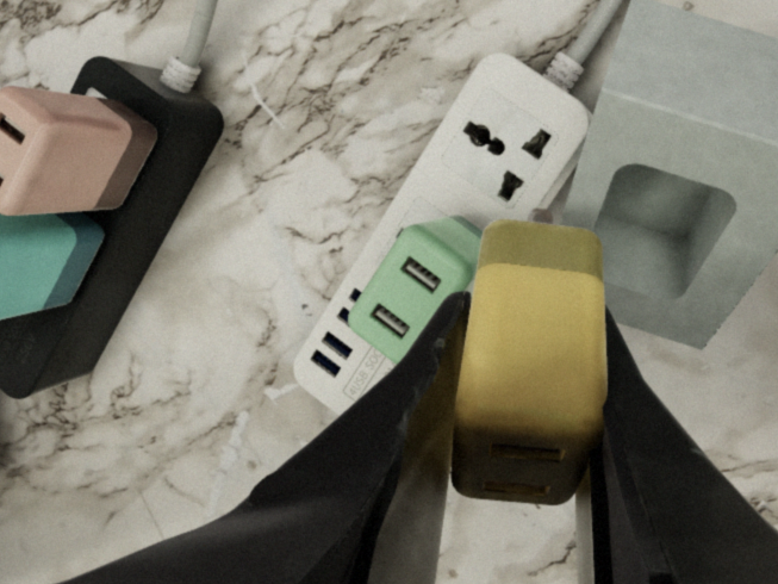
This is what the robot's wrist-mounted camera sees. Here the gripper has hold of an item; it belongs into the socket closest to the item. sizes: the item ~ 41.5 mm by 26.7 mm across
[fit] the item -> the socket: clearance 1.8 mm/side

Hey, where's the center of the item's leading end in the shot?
[537, 226]
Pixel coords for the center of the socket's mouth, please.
[651, 238]
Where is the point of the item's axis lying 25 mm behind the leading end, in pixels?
[532, 306]
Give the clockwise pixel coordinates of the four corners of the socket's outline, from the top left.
[620, 157], [745, 196], [677, 304], [576, 272]
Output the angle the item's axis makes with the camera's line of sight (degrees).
47
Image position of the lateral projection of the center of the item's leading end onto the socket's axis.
[649, 252]
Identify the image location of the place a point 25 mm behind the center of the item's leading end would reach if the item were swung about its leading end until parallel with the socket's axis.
[510, 302]
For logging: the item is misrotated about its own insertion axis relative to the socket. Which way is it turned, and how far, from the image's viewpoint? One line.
counterclockwise 3 degrees
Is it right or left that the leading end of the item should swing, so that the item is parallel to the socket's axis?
Right
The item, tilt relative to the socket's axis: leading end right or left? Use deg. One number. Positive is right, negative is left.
-12
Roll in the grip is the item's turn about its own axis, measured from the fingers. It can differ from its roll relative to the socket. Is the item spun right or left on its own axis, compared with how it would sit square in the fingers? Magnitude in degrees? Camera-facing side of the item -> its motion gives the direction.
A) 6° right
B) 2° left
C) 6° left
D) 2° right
A
